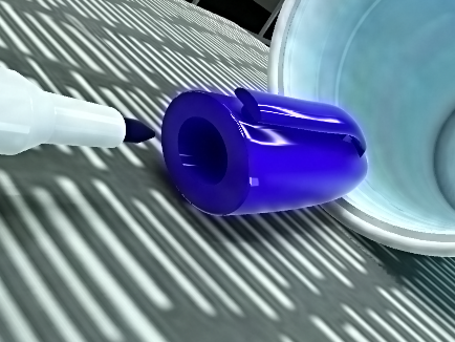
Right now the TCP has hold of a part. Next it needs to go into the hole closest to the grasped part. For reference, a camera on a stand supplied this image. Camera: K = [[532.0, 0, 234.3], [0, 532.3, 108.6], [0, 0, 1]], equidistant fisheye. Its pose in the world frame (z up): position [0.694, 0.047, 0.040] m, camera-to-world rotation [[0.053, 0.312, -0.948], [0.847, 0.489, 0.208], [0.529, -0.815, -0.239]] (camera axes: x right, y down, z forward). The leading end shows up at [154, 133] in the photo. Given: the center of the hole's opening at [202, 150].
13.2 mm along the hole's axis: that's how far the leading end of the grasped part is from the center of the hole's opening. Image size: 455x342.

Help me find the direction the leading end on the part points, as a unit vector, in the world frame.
[-0.68, 0.73, 0.01]
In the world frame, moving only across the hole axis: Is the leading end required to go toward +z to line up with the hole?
No
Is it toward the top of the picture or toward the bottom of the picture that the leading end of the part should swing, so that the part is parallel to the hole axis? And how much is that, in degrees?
1° up
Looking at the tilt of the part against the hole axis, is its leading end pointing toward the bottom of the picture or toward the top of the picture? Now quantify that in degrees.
1° down
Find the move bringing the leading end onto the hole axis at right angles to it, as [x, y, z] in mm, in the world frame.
[-1.2, -0.9, -3.1]
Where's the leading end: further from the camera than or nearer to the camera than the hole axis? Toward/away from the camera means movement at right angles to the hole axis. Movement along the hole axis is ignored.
Nearer
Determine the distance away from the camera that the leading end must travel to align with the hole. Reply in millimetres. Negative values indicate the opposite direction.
3.0
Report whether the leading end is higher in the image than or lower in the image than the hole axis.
Higher
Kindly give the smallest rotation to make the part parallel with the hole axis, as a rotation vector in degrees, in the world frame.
[2, 2, -1]
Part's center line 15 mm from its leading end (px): [64, 120]
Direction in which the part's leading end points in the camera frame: [0.59, 0.14, 0.79]
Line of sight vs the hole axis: 42°
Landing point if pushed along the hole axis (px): [217, 140]
